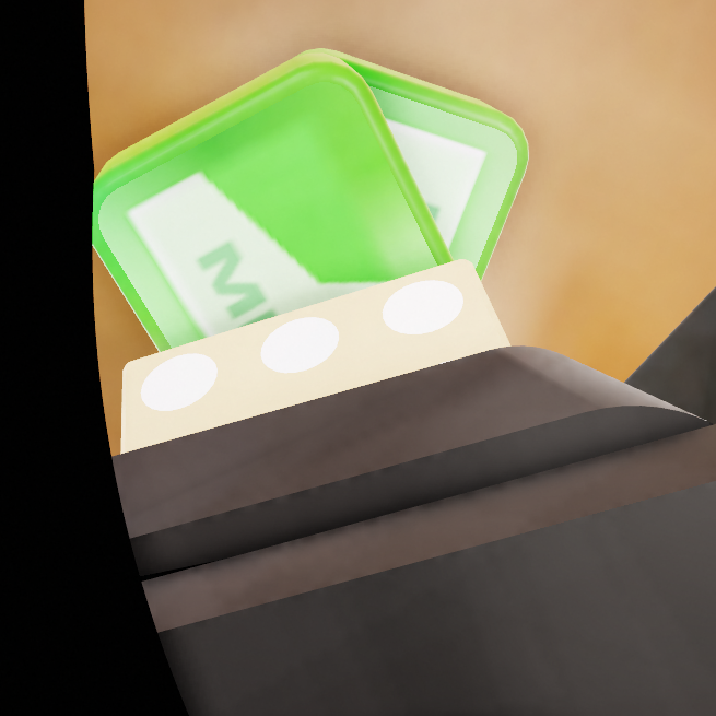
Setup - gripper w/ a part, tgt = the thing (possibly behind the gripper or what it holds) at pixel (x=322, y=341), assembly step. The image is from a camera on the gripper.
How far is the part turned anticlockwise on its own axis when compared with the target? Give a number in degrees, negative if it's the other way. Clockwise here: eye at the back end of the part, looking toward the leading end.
-10
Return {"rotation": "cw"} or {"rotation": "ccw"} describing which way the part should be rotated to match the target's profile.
{"rotation": "ccw"}
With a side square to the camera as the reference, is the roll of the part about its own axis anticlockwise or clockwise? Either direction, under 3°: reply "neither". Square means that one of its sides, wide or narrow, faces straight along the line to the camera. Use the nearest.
Anticlockwise
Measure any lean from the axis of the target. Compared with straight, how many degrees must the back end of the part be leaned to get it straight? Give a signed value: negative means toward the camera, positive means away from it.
-18°
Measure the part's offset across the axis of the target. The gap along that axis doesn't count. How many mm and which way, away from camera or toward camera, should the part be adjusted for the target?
11.7 mm toward the camera.
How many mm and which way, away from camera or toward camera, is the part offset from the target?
11.7 mm away from the camera.
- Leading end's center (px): (338, 429)
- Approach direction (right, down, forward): [-0.07, -0.35, 0.94]
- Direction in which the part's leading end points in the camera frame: [-0.13, -0.61, 0.78]
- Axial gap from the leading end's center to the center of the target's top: 10.8 mm
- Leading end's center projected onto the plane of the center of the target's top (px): (332, 402)
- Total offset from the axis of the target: 11.7 mm
